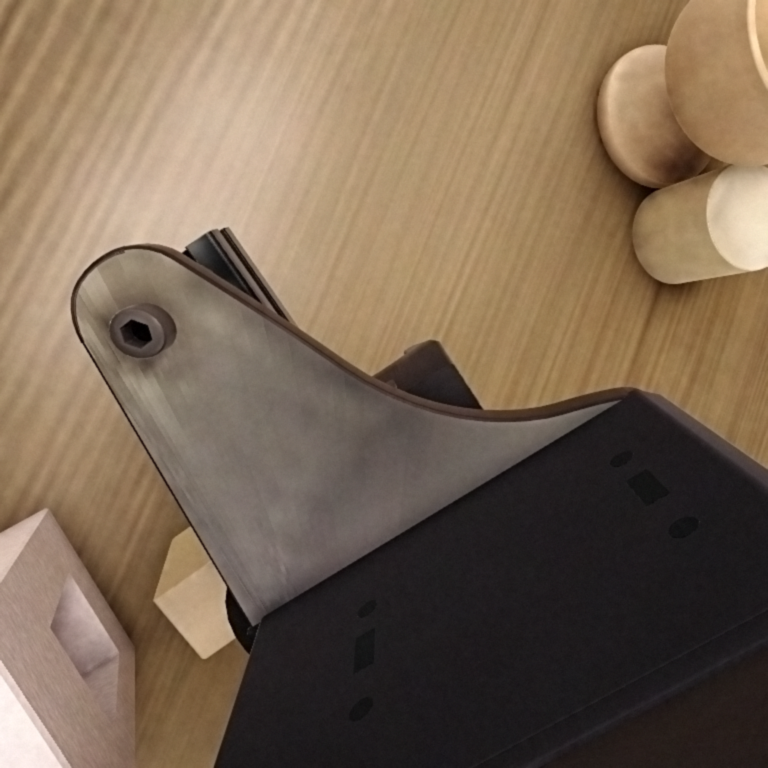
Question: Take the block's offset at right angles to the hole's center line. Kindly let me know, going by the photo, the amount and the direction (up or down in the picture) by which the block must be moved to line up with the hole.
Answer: Up, 2.1 mm

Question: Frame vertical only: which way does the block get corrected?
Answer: Toward the top

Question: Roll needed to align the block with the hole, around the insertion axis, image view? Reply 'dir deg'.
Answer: cw 3

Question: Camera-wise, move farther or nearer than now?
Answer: Nearer

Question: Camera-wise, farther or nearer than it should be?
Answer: Farther

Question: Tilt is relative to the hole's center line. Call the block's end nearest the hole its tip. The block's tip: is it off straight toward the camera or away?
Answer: Away, by 15°.

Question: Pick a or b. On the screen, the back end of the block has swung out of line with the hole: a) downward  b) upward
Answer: b

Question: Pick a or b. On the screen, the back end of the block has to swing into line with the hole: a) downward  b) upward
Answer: a

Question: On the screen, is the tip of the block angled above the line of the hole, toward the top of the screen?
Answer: No
